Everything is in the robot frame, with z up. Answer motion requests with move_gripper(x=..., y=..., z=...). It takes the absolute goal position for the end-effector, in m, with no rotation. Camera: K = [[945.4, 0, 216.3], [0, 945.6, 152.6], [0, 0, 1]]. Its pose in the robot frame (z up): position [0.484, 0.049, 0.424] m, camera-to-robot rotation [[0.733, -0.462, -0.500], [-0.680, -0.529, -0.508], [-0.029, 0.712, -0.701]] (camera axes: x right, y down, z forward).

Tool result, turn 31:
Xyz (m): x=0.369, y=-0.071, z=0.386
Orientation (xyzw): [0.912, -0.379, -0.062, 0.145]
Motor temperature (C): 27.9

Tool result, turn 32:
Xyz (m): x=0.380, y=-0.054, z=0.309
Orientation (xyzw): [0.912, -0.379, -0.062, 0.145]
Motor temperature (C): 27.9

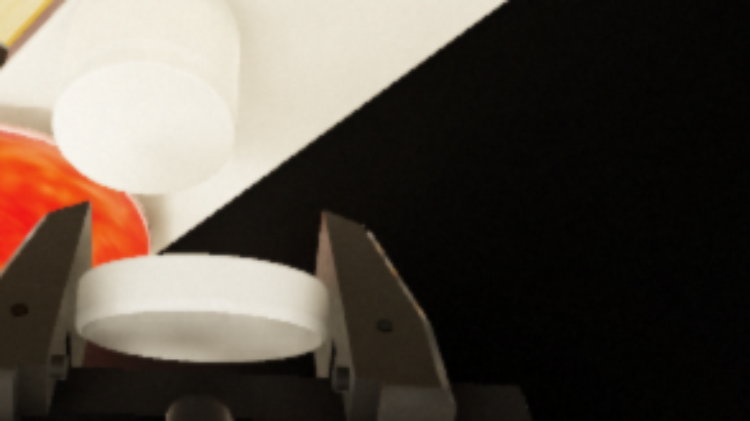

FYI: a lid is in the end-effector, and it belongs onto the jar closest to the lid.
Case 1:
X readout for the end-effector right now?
0.380 m
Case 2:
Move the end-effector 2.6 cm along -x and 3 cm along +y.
move_gripper(x=0.354, y=-0.024, z=0.309)
